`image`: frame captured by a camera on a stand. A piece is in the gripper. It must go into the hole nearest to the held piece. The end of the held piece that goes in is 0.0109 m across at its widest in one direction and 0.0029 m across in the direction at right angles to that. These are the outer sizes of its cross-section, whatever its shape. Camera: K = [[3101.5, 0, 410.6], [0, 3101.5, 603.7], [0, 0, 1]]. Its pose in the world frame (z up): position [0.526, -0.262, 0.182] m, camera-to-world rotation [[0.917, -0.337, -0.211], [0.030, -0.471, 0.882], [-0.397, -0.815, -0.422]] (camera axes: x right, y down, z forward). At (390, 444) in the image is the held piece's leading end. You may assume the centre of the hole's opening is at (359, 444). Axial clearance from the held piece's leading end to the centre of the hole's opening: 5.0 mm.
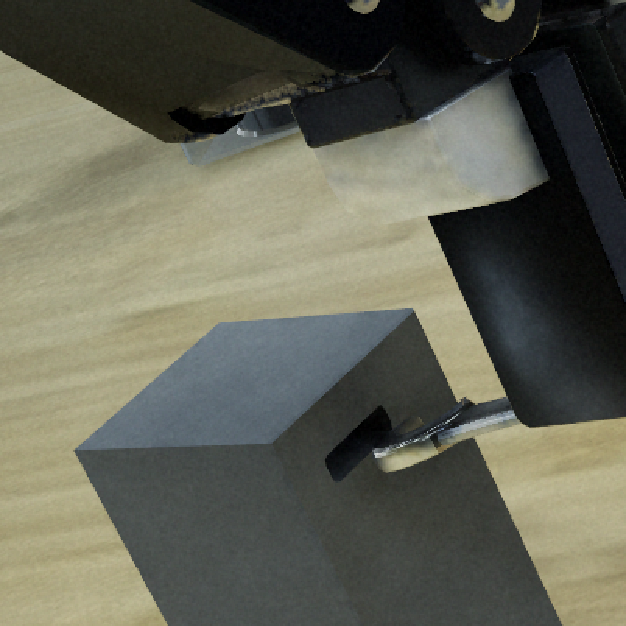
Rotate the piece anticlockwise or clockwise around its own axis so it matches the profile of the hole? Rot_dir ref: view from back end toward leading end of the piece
Anticlockwise
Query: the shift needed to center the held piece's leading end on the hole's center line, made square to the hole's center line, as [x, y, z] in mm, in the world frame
[0.1, 0.1, 0.1]
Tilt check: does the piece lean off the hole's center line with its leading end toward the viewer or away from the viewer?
Away
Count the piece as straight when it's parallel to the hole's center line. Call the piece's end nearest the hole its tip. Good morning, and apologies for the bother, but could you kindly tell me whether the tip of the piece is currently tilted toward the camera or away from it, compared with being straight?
Away
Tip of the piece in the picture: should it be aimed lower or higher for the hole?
higher
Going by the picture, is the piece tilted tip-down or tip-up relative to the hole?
tip-down
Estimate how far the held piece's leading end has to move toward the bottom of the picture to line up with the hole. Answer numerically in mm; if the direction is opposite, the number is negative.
0
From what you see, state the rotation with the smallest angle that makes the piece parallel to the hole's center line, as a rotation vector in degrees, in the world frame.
[7, 9, 2]
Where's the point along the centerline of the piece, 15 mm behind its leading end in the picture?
(472, 422)
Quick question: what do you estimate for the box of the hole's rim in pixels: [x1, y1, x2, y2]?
[325, 405, 392, 481]
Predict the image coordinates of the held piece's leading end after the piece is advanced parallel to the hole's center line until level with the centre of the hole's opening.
(358, 445)
